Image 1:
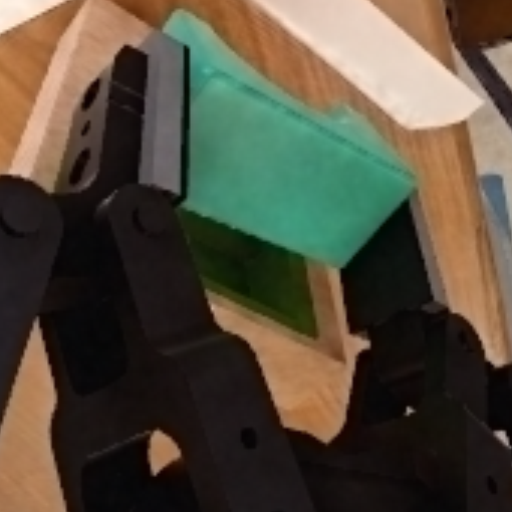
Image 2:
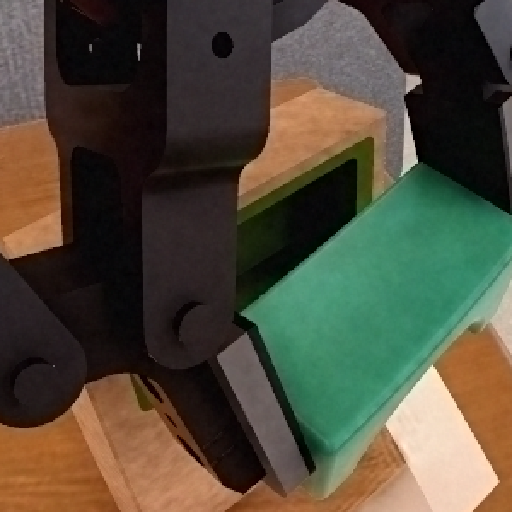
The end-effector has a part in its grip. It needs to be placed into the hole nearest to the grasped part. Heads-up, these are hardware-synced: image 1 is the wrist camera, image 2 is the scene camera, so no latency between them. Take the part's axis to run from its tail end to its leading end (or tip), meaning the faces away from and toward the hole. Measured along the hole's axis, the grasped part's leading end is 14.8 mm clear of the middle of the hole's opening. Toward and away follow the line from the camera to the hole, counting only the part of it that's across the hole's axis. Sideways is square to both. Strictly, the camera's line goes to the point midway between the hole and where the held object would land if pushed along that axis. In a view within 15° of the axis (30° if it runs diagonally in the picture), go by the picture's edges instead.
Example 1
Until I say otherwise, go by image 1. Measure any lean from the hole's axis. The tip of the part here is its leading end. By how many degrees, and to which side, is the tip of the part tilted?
6° to the right

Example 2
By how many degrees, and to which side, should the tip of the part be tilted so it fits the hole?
6° to the left

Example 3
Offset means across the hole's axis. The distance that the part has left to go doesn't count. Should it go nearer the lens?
No

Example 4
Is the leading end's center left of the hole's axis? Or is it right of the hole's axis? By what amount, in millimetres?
Left, 0.3 mm

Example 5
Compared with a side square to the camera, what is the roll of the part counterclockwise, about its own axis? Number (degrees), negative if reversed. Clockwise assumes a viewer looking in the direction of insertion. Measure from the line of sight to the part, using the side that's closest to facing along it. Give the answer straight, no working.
35

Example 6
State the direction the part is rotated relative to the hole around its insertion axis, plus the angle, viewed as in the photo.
counterclockwise, 9°

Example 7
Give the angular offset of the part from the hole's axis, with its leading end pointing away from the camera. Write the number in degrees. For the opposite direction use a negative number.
-8

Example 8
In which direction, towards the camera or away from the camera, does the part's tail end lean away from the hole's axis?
Away

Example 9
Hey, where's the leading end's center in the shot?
[226, 193]

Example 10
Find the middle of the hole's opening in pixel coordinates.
[197, 224]

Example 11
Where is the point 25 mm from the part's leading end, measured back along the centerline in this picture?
[291, 110]

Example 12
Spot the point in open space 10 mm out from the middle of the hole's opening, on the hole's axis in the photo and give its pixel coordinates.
[221, 200]

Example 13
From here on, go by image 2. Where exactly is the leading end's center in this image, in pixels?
[322, 283]

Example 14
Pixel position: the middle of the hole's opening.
[265, 269]

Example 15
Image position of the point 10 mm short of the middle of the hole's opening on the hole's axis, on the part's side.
[298, 290]

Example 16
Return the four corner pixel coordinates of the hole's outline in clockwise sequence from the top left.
[136, 283], [357, 155], [354, 259], [163, 390]

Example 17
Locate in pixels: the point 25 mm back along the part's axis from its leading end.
[418, 357]

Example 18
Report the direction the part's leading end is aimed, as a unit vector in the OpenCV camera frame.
[-0.64, -0.50, 0.59]

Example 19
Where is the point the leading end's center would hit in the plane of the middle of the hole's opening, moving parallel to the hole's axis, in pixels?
[272, 252]

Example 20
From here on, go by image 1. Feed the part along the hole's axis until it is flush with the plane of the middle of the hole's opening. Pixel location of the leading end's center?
[189, 230]
